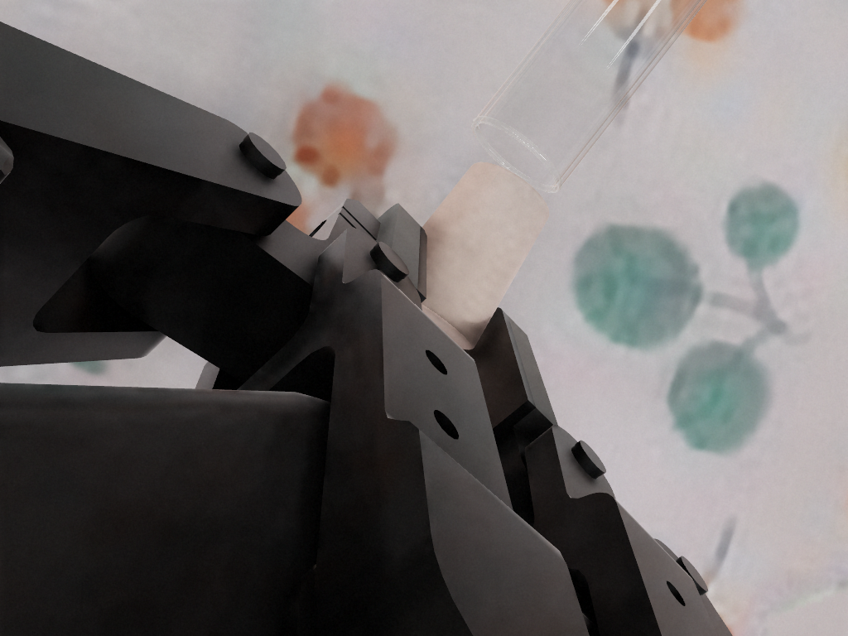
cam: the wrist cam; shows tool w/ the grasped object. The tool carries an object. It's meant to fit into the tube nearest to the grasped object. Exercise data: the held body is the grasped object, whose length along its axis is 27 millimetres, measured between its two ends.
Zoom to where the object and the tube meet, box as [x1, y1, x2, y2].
[360, 60, 700, 400]
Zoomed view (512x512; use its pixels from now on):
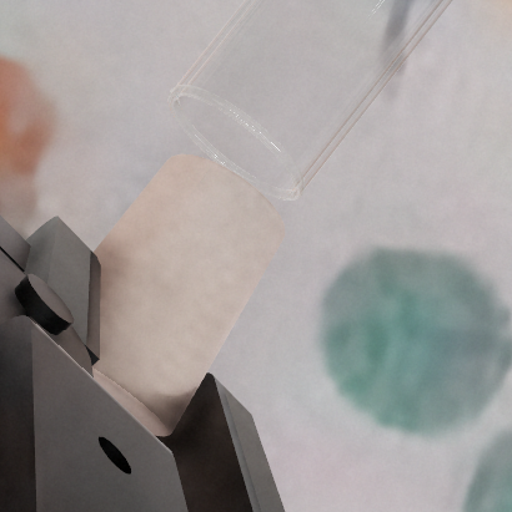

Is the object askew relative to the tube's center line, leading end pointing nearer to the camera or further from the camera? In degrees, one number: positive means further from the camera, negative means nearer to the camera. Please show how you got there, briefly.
Leading end at (227, 196)
20 mm back along its center line: (130, 338)
If it were straight, that would be at (119, 333)
The difference has a component of 2.1 px nearer to the camera
At about 0.98 px/mm, that's 2.1 / 0.98 = 2.1 mm
Its tail end leans asin(2.1 / 20) = 6° that way, so its leading end points further from the camera
So: 6

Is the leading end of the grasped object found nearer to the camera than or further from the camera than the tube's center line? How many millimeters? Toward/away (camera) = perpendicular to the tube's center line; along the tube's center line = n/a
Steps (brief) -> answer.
Leading end at (227, 196), tube at (232, 147)
Gap along the axis ≈ 6.1 mm
Pushed straight in, it lands at (259, 155)
Its miss has a component of 10.9 px nearer to the camera
Scale that way ≈ 2.52 px/mm
Offset = 10.9 / 2.52 = 4.3 mm
So: Nearer, 4.3 mm

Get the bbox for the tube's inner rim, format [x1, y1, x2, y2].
[174, 98, 292, 194]

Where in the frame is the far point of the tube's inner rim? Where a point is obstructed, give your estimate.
(220, 164)

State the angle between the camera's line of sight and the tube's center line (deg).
74 deg

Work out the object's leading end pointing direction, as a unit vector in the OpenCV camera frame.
[0.56, -0.81, 0.16]
